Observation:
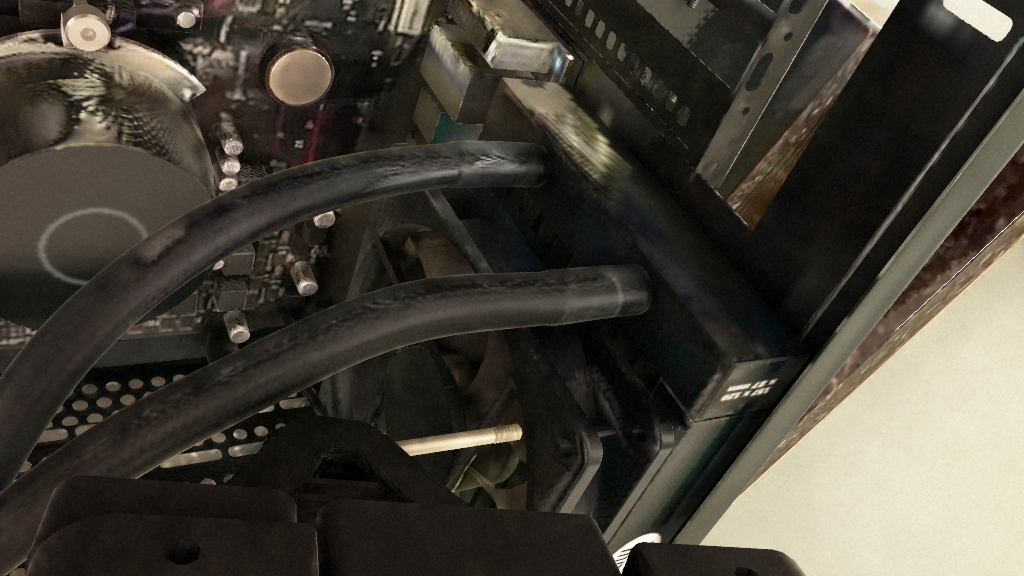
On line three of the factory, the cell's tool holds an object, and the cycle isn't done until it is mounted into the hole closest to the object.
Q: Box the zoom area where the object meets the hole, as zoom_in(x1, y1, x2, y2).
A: zoom_in(360, 306, 630, 576)
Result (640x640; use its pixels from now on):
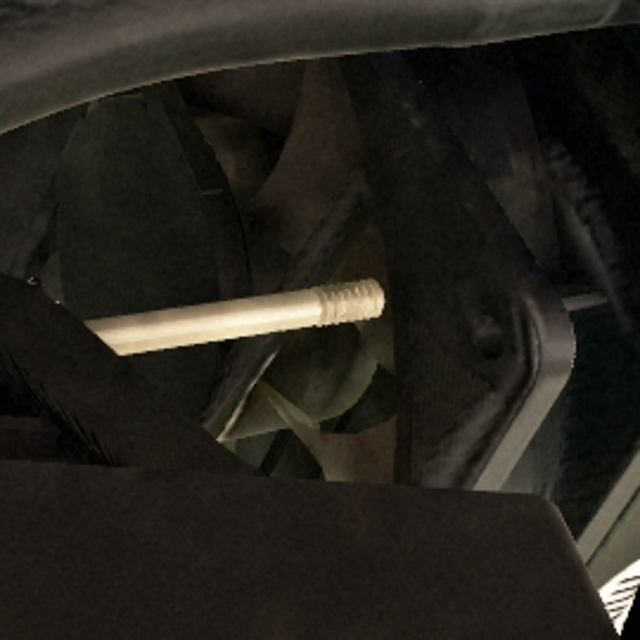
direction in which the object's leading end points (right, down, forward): [0.86, -0.04, 0.51]
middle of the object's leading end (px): (377, 297)
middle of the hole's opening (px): (489, 338)
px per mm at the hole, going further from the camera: 6.1
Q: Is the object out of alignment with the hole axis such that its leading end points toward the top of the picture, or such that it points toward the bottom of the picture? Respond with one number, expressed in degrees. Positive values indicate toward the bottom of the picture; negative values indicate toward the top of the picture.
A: 1
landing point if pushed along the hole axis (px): (496, 276)
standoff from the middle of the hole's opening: 13 mm
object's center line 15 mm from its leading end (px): (226, 319)
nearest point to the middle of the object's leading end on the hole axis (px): (371, 361)
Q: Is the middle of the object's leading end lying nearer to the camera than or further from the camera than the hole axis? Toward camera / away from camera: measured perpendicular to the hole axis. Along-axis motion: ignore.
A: nearer
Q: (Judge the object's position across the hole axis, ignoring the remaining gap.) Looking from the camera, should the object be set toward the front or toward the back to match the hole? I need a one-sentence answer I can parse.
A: It should be set toward the back.
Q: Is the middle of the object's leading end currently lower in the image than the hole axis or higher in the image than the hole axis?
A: higher
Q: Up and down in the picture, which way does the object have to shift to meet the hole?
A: Down
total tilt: 2°
